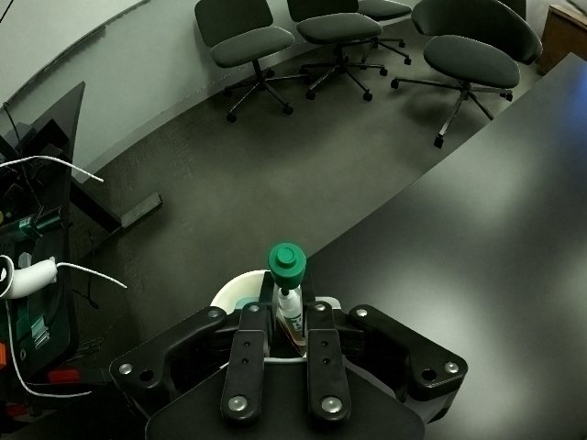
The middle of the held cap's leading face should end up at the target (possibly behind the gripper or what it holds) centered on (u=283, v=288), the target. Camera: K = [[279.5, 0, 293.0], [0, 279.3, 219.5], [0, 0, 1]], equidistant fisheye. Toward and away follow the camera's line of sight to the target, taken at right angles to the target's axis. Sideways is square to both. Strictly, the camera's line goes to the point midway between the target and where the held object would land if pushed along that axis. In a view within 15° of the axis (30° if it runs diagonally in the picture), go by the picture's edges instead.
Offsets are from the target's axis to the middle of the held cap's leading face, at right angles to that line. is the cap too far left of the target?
no
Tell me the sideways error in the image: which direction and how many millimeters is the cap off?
Right, 5.6 mm
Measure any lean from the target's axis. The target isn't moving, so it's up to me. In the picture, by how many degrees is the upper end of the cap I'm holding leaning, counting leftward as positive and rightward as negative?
-9°
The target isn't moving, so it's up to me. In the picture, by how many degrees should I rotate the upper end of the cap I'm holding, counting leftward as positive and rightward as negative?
9°
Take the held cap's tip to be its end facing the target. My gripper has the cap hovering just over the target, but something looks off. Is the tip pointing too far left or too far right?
Too far left.
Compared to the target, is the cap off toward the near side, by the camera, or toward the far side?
Toward the near side, 6.5 mm.
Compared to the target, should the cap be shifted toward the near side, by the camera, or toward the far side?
Toward the far side, 6.5 mm.
